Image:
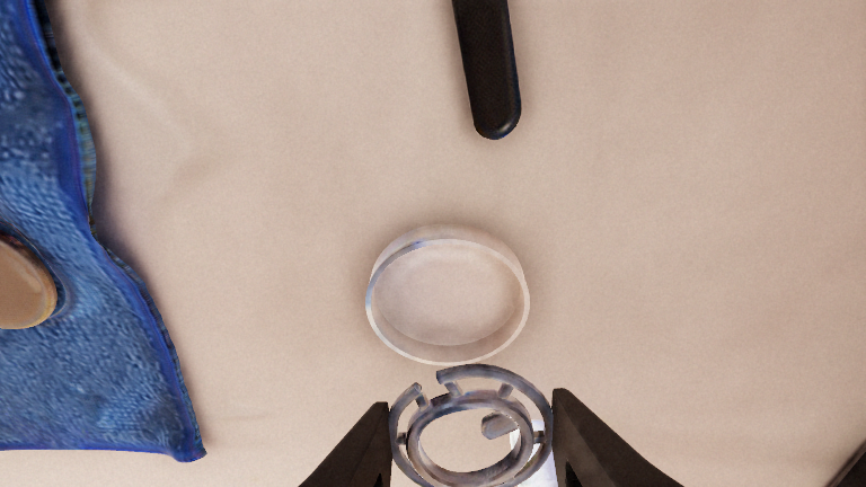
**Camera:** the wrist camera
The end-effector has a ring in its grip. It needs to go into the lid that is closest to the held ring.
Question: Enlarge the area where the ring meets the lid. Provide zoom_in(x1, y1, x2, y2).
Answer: zoom_in(200, 47, 640, 487)
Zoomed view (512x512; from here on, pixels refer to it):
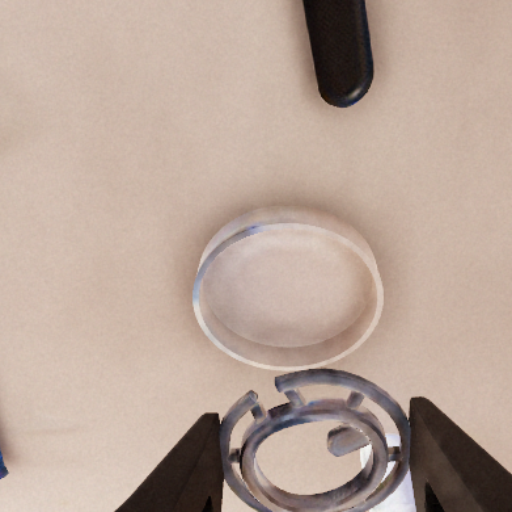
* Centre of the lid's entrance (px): [287, 303]
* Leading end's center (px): [310, 446]
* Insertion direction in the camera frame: [0.02, -0.54, 0.84]
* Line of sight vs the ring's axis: 46°
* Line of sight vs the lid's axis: 40°
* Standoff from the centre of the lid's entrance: 37.0 mm
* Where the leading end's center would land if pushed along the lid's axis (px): [304, 319]
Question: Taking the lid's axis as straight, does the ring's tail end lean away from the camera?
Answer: No
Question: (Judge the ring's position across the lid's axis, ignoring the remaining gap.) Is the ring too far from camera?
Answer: Yes
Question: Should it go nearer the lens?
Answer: Yes
